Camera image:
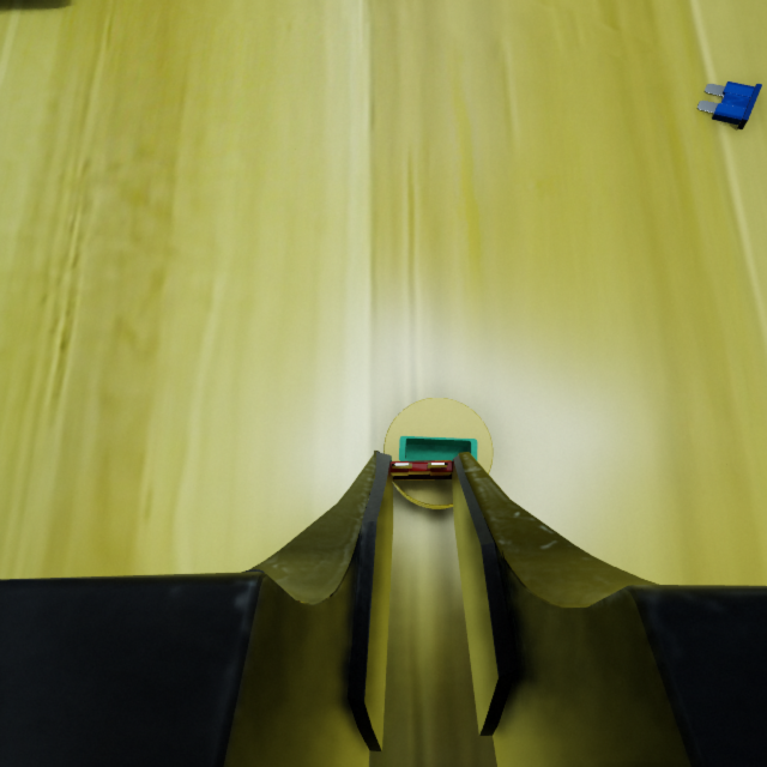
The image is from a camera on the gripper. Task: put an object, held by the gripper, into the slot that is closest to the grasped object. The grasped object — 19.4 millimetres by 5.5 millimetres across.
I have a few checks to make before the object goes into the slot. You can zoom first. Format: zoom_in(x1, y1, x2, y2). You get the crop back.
zoom_in(310, 370, 480, 540)
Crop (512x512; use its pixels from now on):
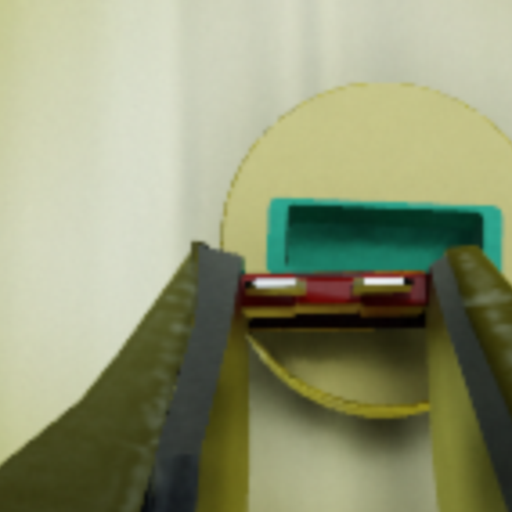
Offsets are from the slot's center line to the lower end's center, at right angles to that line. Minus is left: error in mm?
-6 mm
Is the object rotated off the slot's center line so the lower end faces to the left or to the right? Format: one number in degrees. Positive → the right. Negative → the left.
-1
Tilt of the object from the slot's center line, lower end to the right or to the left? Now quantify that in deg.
1 degree left
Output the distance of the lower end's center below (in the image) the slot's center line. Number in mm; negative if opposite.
8
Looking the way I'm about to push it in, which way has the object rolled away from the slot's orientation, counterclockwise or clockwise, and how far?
Counterclockwise, 3°.
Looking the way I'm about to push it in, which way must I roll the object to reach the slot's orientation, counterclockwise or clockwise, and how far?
Clockwise, 3°.
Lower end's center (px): (326, 302)
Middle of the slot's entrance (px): (384, 239)
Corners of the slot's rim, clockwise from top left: (287, 203), (483, 211), (483, 276), (284, 268)
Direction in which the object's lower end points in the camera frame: [0.05, 0.25, 0.97]
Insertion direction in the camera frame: [0.06, 0.27, 0.96]
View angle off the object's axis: 5 degrees
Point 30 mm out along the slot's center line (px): (396, 186)
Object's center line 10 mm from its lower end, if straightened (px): (326, 289)
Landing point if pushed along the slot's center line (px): (326, 315)
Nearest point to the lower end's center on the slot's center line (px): (388, 221)
